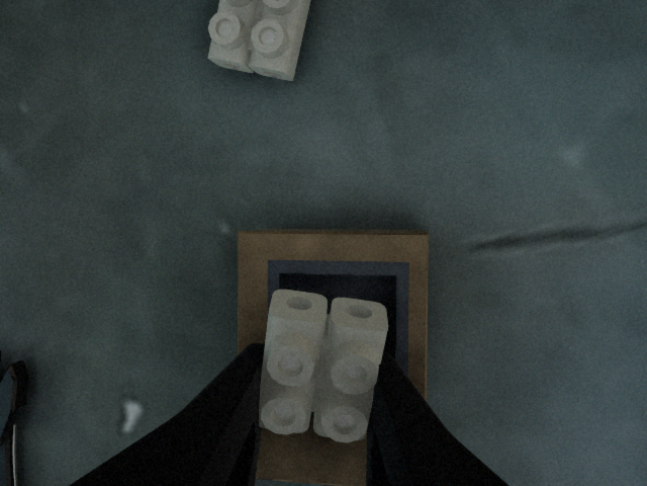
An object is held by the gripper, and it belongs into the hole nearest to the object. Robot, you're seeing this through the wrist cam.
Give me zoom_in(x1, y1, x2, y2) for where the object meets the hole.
zoom_in(170, 200, 450, 480)
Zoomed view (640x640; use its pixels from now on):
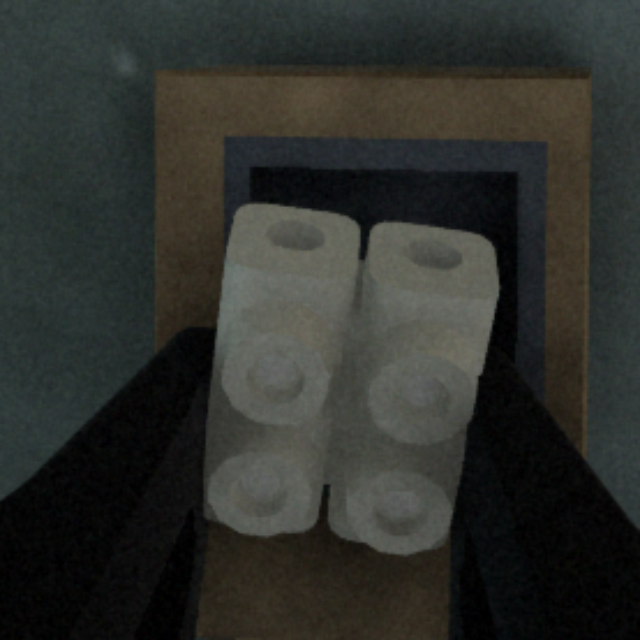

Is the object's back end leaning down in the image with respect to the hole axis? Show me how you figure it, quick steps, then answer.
Leading end at [346, 340]
10 mm back along its center line: [341, 412]
If it were straight, that would be at [323, 369]
The difference has a component of 44.6 px down in the image
At about 12.86 px/mm, that's 44.6 / 12.86 = 3.5 mm
Its back end leans asin(3.5 / 10) = 20° that way, so its leading end points up in the image
So: yes

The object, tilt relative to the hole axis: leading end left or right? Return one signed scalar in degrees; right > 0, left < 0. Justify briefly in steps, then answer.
Leading end at [346, 340]
10 mm back along its center line: [341, 412]
If it were straight, that would be at [323, 369]
The difference has a component of 16.3 px right
At about 12.73 px/mm, that's 16.3 / 12.73 = 1.3 mm
Its back end leans asin(1.3 / 10) = 7° that way, so its leading end points left
So: -7

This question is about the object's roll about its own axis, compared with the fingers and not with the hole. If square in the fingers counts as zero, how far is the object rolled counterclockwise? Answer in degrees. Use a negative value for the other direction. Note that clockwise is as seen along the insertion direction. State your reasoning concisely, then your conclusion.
Across its leading end, its midline runs from [225, 324] to [465, 357]
Square in the fingers, that would run from [225, 332] to [467, 348]
So it's rolled about 5° clockwise
So: -5

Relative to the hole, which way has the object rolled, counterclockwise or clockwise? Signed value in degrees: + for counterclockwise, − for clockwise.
-10

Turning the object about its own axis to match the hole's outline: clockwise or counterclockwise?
counterclockwise
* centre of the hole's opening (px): [381, 319]
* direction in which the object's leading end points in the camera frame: [0.03, -0.39, 0.92]
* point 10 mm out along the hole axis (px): [362, 344]
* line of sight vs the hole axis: 14°

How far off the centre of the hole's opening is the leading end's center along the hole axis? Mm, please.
Can't tell exactly from nearly end-on: roughly 4 to 17 mm. A look from the side would settle it.
